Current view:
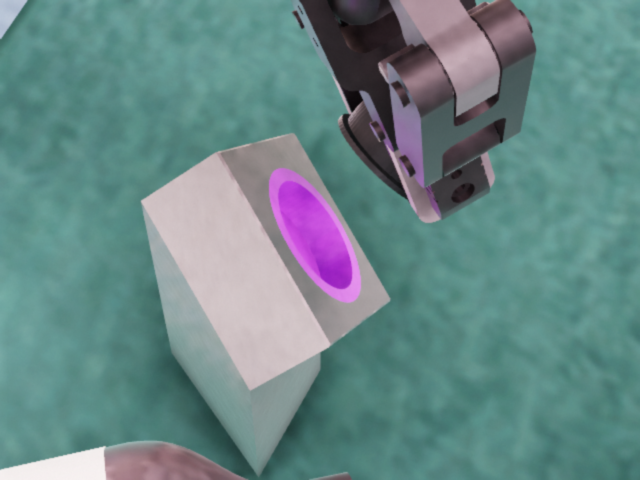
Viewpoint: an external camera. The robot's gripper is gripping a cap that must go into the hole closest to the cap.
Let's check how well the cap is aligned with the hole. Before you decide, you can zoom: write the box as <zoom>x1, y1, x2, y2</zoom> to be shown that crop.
<zoom>180, 50, 490, 360</zoom>
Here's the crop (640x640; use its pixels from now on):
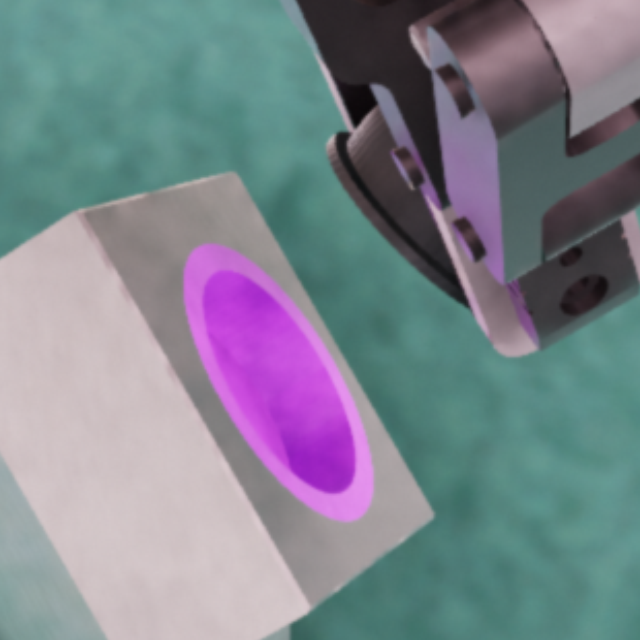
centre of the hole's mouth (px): (281, 381)
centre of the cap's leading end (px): (417, 228)
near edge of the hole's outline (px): (239, 407)
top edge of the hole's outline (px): (215, 272)
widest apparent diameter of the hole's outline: 253 px
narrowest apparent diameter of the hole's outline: 94 px
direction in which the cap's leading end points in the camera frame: [-0.67, 0.67, 0.31]
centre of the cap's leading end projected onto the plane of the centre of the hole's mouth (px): (263, 322)
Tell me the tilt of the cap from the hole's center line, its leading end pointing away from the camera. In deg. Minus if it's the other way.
-3
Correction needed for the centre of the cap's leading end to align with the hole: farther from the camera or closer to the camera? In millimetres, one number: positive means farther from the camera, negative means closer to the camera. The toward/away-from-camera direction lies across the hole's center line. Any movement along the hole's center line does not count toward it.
-5
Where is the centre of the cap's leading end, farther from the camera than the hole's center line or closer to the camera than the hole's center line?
farther
